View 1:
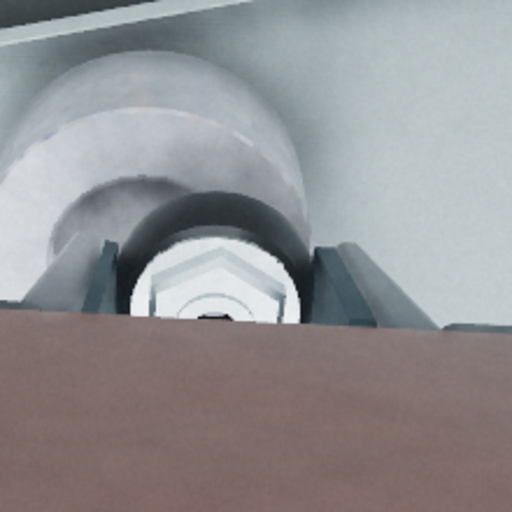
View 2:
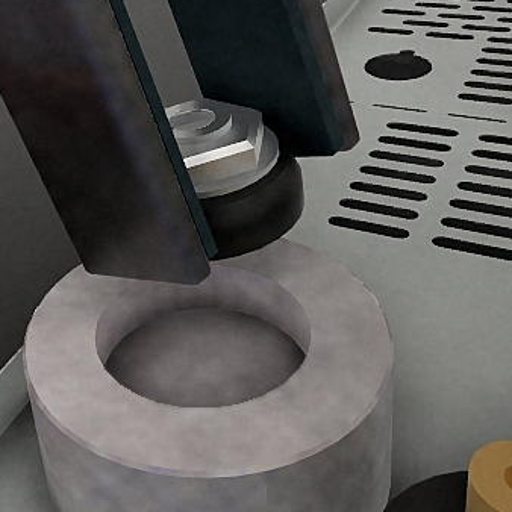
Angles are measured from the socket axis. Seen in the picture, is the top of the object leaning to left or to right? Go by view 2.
left

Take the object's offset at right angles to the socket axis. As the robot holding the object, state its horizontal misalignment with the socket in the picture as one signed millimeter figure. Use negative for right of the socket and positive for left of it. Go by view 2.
-2 mm

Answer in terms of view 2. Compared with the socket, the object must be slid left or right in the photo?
Left

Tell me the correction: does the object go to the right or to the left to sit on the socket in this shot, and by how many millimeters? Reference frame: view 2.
To the left, 2 millimeters

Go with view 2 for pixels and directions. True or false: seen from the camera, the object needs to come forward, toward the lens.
True
